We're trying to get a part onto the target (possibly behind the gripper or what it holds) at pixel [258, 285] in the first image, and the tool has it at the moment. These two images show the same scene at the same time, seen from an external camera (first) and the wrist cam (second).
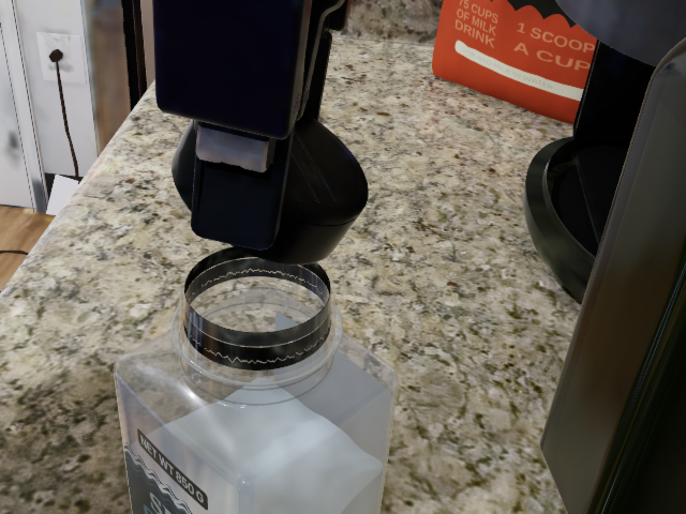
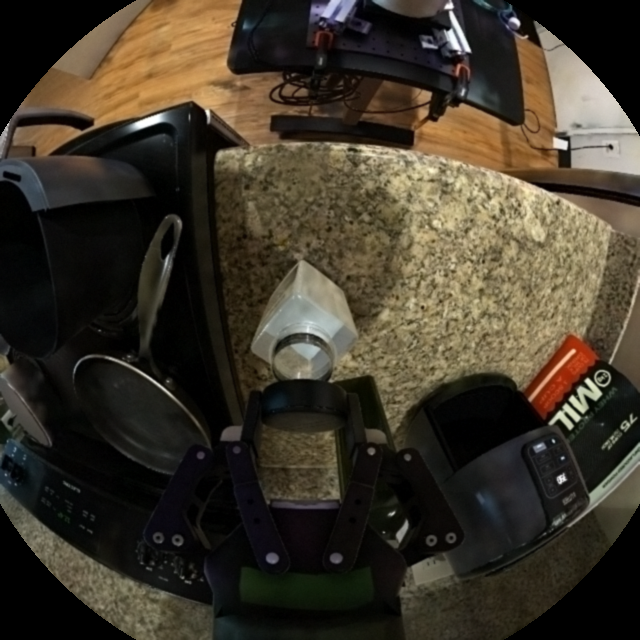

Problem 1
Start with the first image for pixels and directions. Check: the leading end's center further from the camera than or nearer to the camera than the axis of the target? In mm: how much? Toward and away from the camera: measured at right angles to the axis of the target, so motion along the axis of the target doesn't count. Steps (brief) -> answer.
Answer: The first image: leading end at [257, 198], target at [258, 285]
The second image: leading end at [304, 396], target at [302, 369]
Let g be the gap along the axis, d the offset away from the first image's camera, and s the offset to the right in the first image
s ≈ -0.4 mm
In the first image it looks 25.7 mm out along the axis: 0.8 g + 0.6 d = 25.7
In the second image it looks 2.1 mm across the axis (right is positive): 0.97 d + 0.24 s = 2.1
Solving: g = 30.4 mm, d = 2.3 mm
Answer: further, 2.3 mm
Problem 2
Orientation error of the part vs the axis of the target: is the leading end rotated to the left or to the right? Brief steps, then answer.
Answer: Leading end at [257, 198]
10 mm back along its center line: [272, 173]
If it were straight, that would be at [257, 168]
The difference has a component of 15.0 px to the right
At about 3.47 px/mm, that's 15.0 / 3.47 = 4.3 mm
Its rear end leans asin(4.3 / 10) = 25° that way, so its leading end points to the left
Answer: left
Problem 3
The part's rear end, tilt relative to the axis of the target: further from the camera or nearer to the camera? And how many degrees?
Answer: nearer, 6 degrees
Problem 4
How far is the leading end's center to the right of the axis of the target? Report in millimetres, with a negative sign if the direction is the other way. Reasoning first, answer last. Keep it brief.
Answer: Leading end at [257, 198], target at [258, 285]
Gap along the axis ≈ 30.6 mm
Pushed straight on, it lands at [257, 280]
Its miss has a component of 1.3 px to the left
Scale that way ≈ 3.17 px/mm
Offset = 1.3 / 3.17 = 0.4 mm
Answer: -0.4
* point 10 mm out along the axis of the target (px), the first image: [258, 259]
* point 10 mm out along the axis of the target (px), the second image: [302, 377]
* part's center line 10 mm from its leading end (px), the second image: [304, 410]
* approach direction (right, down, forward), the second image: [-0.03, -0.43, 0.90]
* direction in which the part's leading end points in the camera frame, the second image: [-0.01, -0.79, 0.62]
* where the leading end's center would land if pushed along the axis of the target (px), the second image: [305, 368]
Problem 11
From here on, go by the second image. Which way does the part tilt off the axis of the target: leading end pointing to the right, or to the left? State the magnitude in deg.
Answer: left, 1 degree
